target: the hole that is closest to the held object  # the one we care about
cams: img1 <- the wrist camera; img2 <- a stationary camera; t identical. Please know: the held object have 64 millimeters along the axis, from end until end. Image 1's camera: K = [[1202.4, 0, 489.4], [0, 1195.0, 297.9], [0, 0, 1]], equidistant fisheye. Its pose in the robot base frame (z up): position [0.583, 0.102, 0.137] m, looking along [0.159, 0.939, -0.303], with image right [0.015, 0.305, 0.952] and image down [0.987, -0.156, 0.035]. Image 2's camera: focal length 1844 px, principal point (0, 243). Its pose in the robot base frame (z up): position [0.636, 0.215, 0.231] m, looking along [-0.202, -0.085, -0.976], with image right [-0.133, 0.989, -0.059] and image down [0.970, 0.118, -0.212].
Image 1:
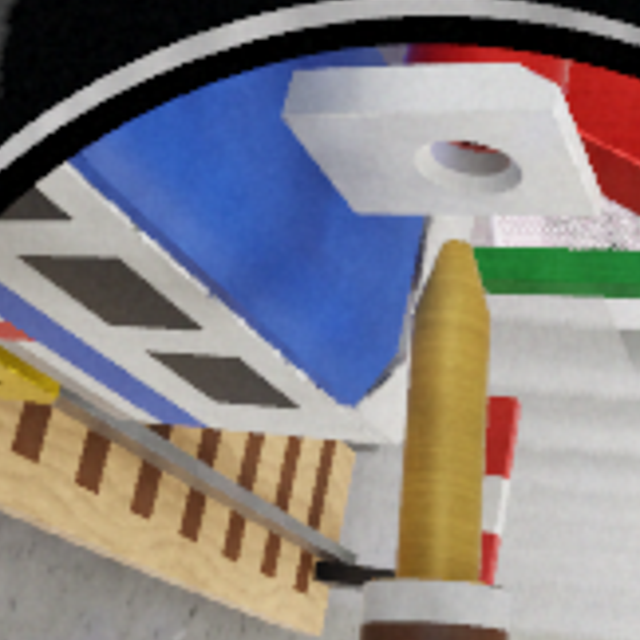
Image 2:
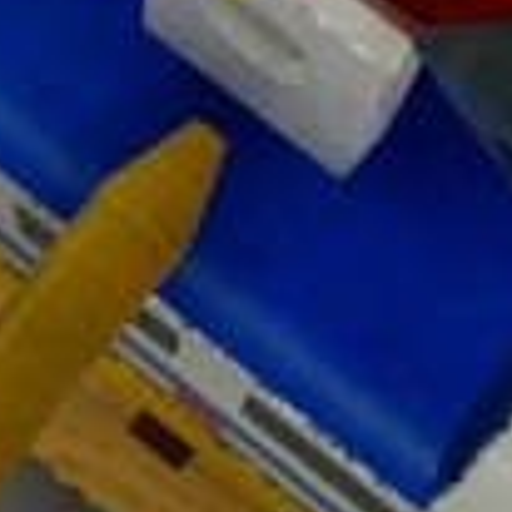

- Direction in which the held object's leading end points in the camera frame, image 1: [0.04, -0.93, 0.37]
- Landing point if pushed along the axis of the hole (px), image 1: (470, 176)
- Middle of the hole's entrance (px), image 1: (469, 167)
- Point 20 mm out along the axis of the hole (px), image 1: (432, 343)
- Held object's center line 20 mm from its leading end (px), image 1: (445, 432)
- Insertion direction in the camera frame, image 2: [0.65, -0.76, 0.10]
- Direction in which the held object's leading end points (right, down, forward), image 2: [0.62, -0.75, 0.23]
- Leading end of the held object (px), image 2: (209, 135)
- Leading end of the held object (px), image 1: (456, 246)
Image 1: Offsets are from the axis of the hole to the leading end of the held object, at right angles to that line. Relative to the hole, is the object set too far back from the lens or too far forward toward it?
Too far back from the lens, 2.1 mm.
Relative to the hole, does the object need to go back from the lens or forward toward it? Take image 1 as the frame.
Forward toward the lens, 2.1 mm.
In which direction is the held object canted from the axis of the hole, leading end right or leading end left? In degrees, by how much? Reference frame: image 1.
Left, 8 deg
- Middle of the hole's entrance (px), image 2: (257, 35)
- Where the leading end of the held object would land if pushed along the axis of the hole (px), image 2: (278, 53)
